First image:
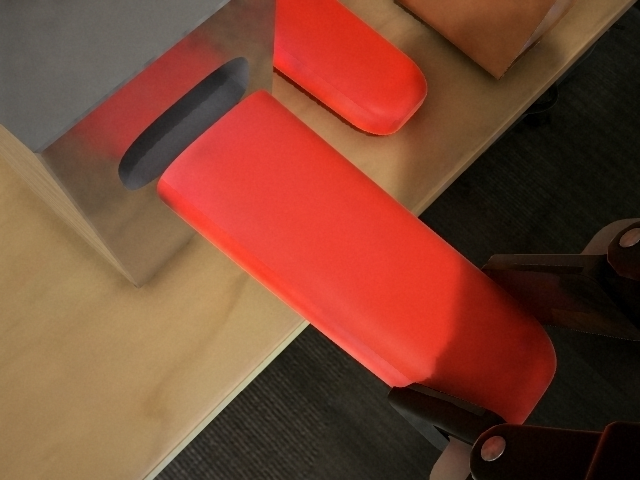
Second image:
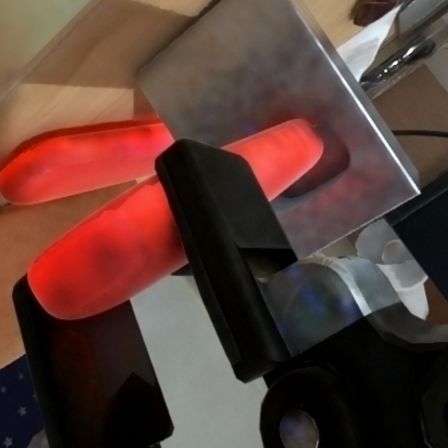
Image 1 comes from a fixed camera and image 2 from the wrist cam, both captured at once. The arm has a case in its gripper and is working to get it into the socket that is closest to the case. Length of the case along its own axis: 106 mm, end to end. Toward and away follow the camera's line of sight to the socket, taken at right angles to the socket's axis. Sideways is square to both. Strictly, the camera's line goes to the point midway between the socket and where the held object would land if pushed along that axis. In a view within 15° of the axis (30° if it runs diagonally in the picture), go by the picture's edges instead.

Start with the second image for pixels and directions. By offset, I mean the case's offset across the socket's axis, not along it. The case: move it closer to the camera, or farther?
Closer
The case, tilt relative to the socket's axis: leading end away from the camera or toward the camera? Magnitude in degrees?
0 degrees
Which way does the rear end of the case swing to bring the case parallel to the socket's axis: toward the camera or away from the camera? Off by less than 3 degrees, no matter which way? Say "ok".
ok
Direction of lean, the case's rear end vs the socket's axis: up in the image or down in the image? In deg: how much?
1 degree down
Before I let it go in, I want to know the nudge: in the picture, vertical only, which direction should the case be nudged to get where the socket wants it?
Down
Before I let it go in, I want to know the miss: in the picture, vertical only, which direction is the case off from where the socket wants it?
Up
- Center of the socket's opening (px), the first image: (188, 123)
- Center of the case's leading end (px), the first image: (215, 144)
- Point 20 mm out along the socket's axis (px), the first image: (244, 169)
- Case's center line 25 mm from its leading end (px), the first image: (283, 200)
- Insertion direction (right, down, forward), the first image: [-0.76, -0.63, 0.14]
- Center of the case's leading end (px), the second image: (270, 163)
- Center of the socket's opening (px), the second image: (291, 173)
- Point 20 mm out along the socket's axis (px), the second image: (277, 183)
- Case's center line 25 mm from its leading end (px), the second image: (248, 175)
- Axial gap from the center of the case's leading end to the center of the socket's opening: 6.2 mm
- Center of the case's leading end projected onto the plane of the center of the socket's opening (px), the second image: (274, 161)
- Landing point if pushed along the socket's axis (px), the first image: (199, 131)
